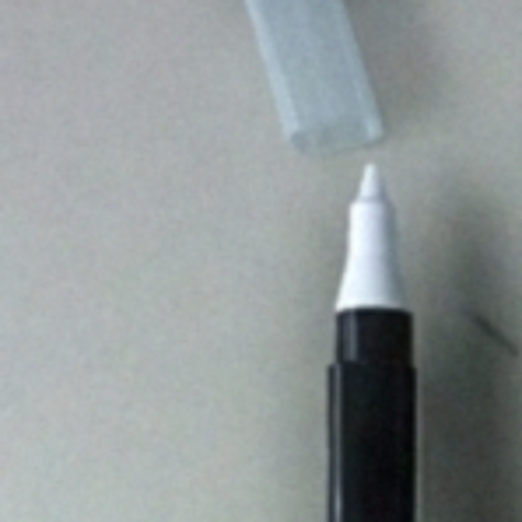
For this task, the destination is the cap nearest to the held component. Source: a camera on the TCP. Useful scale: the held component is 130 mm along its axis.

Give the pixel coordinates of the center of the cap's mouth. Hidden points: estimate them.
[336, 136]

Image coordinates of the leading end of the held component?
[372, 162]

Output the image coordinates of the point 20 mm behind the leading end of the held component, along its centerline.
[374, 336]

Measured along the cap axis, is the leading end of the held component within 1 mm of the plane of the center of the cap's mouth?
no

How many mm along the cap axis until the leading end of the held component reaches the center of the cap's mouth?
6 mm

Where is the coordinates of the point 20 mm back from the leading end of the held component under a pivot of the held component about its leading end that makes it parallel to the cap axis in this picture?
[419, 333]

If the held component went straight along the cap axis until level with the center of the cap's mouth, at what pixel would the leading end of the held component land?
[359, 118]

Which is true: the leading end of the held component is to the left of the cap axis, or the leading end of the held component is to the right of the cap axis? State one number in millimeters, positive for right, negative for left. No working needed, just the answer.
3

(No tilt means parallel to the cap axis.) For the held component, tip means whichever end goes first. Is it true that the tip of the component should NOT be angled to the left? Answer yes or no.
no

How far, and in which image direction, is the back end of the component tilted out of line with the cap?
14° to the left

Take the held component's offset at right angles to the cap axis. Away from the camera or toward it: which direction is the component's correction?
Away from the camera.

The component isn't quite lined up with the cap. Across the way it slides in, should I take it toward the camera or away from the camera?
away

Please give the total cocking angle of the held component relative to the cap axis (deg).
14°
